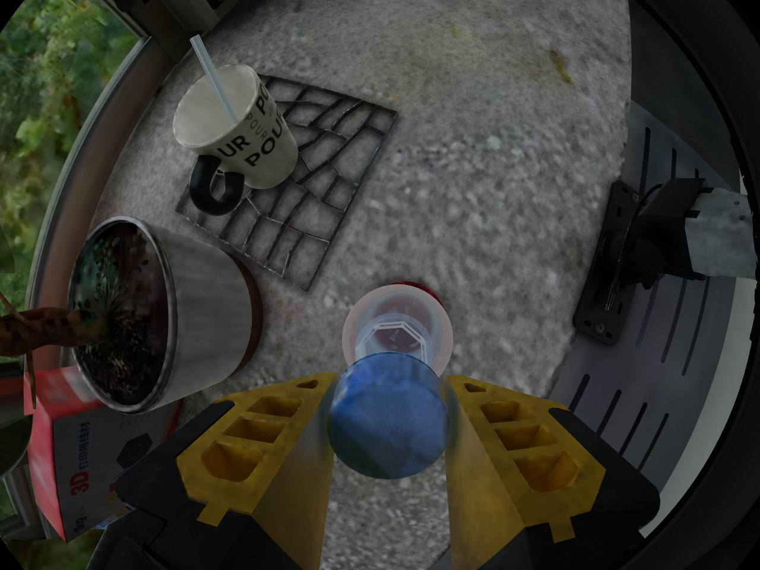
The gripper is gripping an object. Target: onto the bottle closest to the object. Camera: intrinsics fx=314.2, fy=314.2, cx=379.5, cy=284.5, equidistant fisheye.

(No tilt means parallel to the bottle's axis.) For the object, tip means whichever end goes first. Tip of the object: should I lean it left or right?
Right.

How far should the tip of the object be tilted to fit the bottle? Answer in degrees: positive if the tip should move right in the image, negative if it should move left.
+3°

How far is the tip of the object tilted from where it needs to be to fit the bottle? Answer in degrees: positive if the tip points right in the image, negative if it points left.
-3°

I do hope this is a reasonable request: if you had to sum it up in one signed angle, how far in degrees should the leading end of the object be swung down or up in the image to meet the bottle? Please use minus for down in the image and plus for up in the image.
-10°

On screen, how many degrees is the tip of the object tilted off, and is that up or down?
10°, up

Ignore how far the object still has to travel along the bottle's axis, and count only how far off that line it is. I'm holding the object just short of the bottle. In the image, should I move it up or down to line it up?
up

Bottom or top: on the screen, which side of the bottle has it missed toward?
bottom

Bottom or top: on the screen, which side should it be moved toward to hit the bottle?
top
